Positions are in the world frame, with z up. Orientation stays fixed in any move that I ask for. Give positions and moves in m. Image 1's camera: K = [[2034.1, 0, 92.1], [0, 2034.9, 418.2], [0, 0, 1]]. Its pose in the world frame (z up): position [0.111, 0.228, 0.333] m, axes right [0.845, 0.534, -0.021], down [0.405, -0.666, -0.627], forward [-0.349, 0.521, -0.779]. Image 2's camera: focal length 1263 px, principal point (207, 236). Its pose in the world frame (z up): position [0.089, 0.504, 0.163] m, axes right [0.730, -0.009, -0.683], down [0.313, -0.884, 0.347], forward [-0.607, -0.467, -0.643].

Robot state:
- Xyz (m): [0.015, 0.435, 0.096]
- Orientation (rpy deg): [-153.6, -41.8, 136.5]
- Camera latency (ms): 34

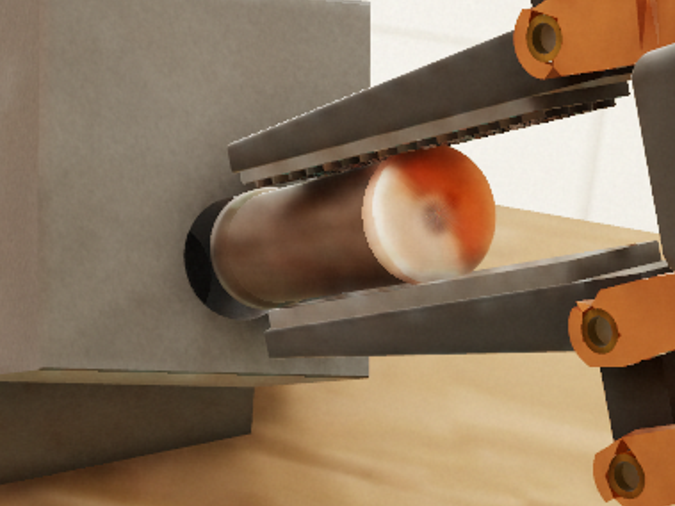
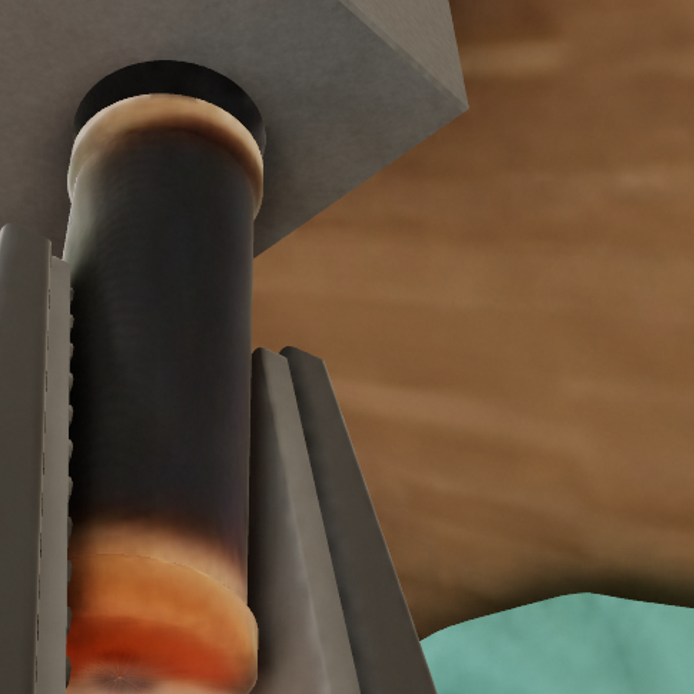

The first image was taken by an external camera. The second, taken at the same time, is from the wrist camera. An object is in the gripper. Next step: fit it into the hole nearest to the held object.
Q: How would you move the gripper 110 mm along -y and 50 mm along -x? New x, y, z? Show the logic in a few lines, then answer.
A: Now at [0.015, 0.435, 0.096]
Move by [-0.050, -0.110, 0.000]
x: 0.015 - 0.050 = -0.035
y: 0.435 - 0.110 = 0.325
z: 0.096 + 0.000 = 0.096
=> [-0.035, 0.325, 0.096]
